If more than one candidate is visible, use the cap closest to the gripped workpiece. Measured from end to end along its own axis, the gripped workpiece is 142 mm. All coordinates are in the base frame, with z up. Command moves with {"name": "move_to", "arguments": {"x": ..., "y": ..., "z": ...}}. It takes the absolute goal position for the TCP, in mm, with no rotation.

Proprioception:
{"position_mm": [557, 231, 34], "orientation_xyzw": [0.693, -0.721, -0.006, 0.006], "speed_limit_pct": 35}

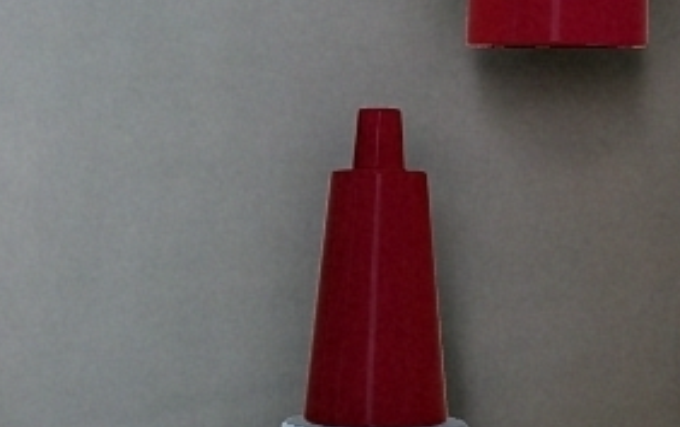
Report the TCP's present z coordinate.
34
